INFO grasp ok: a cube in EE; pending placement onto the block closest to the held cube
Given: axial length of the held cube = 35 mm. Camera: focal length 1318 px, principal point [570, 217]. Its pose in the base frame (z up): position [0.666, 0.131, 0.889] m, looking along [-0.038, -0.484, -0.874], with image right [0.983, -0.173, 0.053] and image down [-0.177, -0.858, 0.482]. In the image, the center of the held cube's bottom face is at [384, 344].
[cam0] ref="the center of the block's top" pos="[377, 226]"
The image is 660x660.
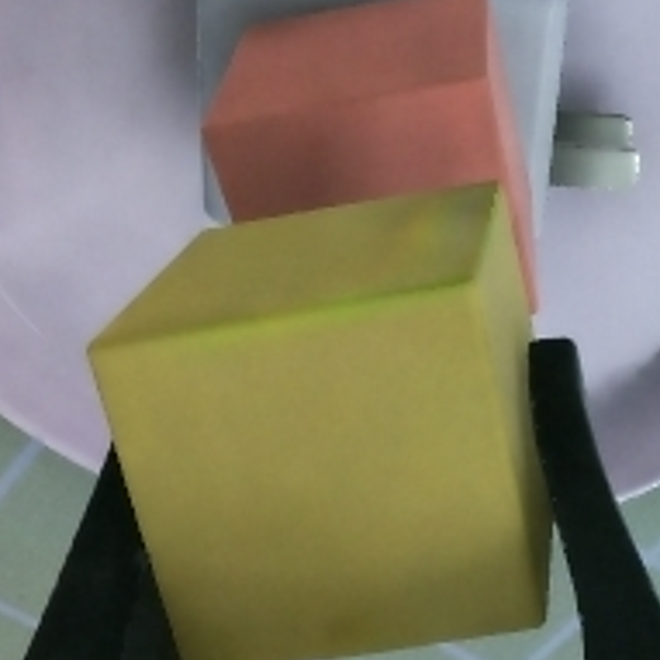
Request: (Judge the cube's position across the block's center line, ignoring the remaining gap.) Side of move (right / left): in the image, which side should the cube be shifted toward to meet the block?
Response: Left
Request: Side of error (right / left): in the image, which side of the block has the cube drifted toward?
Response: Right
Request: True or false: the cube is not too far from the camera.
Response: False
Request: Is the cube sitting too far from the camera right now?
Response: Yes
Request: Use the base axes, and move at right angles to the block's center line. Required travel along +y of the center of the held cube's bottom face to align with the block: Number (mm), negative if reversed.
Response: 3.6
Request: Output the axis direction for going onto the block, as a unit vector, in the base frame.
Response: [0.00, 0.00, -1.00]
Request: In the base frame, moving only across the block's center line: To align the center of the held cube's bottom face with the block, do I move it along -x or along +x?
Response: -x
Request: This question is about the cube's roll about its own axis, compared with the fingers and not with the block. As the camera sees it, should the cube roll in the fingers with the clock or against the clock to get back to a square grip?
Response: with the clock
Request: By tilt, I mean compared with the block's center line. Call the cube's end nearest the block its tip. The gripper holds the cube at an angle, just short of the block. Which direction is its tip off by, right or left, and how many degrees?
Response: Right, 6 degrees
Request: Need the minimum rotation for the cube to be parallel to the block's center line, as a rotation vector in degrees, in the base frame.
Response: [13, 2, 0]
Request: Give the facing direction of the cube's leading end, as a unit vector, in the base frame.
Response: [0.03, -0.23, -0.97]
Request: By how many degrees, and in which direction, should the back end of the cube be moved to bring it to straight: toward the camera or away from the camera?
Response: 12°, away from the camera
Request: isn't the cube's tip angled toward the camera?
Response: no
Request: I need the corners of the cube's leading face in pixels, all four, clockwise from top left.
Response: [198, 228], [502, 174], [561, 456], [274, 503]
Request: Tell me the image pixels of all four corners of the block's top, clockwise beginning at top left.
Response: [196, 127], [487, 73], [541, 317], [278, 363]
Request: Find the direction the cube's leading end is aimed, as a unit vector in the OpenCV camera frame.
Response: [0.02, -0.28, 0.96]
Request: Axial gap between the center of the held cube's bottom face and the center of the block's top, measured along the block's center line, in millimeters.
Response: 21.6 mm
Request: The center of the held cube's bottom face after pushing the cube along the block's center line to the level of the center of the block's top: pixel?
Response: [396, 248]
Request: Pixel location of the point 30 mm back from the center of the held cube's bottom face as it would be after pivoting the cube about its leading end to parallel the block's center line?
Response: [361, 528]
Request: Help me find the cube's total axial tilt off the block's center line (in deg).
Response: 13 deg
